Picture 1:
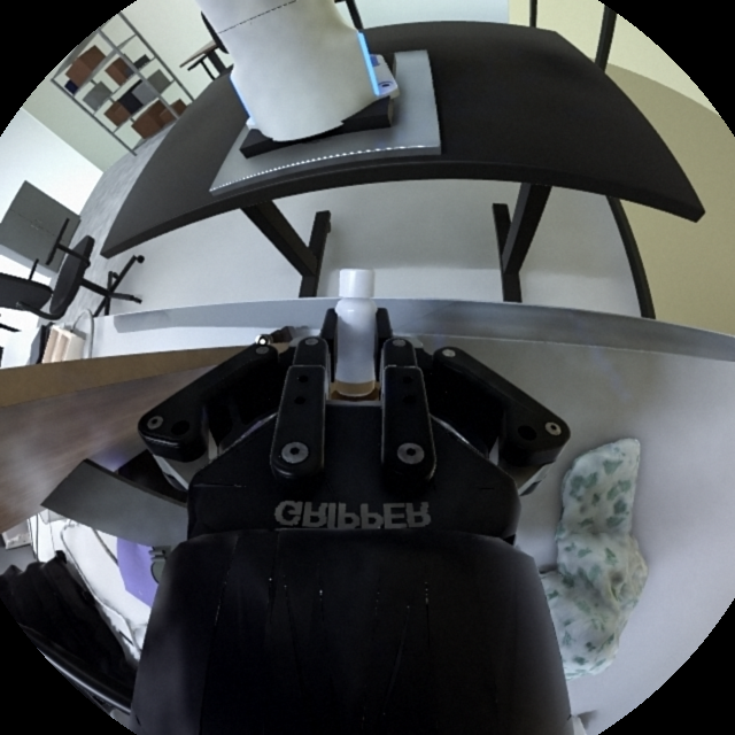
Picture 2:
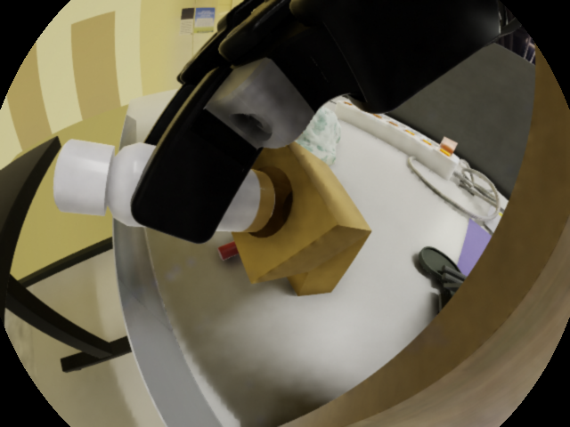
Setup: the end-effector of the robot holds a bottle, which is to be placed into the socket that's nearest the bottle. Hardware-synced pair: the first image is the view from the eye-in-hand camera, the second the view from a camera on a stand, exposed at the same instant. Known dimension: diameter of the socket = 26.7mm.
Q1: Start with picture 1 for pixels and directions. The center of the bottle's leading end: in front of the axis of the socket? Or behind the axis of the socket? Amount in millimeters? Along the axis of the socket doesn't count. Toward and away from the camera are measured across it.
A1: 1 mm behind
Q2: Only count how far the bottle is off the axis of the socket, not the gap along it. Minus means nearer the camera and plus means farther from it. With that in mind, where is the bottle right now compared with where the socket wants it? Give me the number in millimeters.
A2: +1 mm
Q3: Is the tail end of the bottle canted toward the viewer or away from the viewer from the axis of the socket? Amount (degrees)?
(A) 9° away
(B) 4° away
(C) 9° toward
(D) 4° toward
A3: B
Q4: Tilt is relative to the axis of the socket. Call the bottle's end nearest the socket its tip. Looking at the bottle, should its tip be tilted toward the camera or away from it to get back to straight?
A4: away
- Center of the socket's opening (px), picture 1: (355, 394)
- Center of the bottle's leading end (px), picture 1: (354, 390)
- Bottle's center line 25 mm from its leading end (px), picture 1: (355, 344)
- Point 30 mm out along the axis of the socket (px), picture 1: (349, 340)
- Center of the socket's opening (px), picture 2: (262, 201)
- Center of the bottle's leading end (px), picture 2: (257, 202)
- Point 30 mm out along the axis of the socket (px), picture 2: (188, 184)
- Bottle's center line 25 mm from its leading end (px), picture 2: (191, 192)
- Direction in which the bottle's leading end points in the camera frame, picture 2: [0.69, 0.08, 0.72]
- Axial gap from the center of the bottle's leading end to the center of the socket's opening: 2 mm
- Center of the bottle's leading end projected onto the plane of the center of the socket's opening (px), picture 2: (262, 203)
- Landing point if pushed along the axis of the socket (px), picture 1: (354, 393)
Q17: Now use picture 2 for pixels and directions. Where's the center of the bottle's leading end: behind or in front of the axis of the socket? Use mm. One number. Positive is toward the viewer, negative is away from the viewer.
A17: 0
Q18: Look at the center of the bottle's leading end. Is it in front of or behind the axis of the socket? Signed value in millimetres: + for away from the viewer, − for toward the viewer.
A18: 0
